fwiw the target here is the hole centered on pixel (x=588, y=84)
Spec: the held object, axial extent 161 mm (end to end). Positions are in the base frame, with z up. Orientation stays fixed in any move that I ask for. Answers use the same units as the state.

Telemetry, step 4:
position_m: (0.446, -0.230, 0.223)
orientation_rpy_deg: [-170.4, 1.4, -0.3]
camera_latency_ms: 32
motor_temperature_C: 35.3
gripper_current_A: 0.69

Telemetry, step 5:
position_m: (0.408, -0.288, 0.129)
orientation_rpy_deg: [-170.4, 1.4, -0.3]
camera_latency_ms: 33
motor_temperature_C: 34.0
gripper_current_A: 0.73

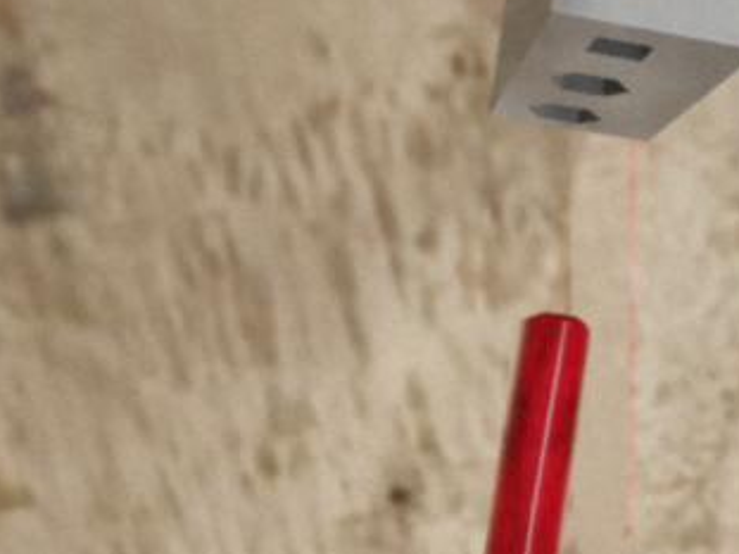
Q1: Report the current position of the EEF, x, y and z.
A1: (0.408, -0.288, 0.129)
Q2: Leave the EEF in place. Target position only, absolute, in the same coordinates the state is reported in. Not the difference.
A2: (0.408, -0.288, 0.129)
